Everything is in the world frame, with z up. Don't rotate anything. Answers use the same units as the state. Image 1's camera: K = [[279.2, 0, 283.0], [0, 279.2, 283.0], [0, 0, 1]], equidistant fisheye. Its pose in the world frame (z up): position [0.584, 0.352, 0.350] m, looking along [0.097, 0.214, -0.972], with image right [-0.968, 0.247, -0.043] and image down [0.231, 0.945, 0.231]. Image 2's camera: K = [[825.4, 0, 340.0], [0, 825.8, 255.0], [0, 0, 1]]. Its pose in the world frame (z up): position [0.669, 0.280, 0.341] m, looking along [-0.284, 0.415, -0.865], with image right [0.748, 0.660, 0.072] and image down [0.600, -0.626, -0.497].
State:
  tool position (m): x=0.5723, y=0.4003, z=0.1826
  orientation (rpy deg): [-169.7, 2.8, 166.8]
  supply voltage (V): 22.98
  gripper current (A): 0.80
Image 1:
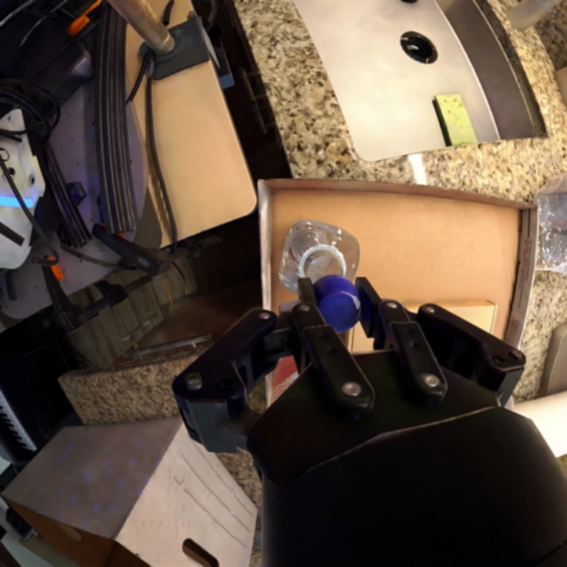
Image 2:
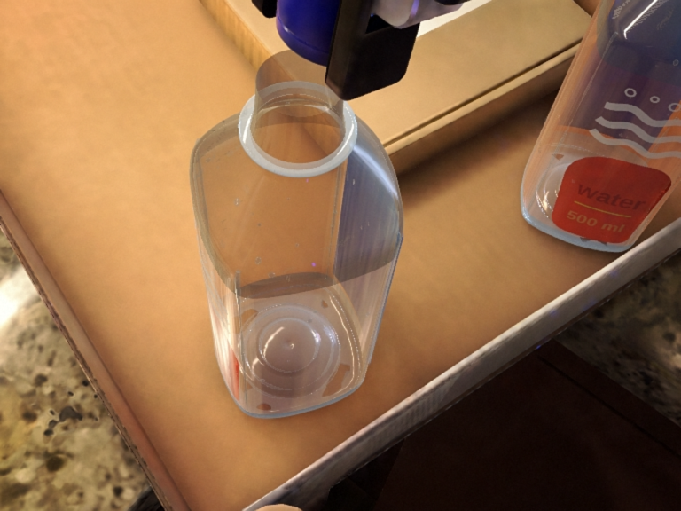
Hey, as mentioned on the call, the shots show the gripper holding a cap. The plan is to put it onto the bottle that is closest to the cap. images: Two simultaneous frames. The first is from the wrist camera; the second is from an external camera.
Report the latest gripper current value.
0.80 A

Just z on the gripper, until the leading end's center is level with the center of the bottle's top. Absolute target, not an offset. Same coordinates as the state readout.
x=0.5723, y=0.4003, z=0.1751
